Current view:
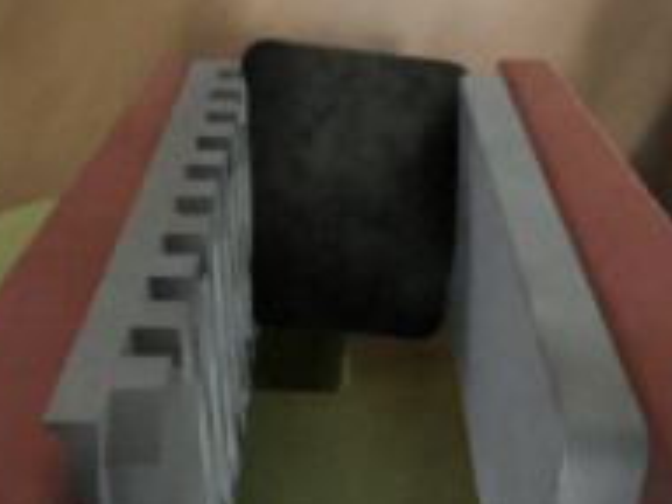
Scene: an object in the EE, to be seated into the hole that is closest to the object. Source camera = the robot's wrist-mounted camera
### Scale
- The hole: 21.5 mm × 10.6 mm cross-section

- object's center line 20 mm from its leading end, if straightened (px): (368, 87)
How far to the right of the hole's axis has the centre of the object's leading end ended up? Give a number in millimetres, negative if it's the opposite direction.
10
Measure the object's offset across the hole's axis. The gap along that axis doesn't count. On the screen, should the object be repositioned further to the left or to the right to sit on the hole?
It should be repositioned further to the left.
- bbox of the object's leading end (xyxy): [237, 319, 439, 345]
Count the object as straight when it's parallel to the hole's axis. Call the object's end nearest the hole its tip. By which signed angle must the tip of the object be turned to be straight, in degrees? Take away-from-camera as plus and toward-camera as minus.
+19°
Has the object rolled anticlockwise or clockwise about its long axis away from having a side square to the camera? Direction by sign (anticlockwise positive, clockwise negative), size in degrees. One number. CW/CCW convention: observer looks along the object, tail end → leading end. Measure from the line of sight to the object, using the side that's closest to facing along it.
2
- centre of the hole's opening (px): (217, 347)
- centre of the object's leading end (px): (339, 333)
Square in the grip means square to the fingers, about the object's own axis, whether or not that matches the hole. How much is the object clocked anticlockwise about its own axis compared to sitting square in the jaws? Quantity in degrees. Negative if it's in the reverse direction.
1
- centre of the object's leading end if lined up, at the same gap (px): (219, 306)
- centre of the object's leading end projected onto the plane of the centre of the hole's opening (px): (334, 373)
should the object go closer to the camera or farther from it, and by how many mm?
farther from the camera, 3 mm
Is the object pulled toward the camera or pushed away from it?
pulled
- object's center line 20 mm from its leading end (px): (363, 68)
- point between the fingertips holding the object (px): (352, 183)
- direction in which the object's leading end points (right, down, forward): [-0.08, 0.96, 0.25]
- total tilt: 19°
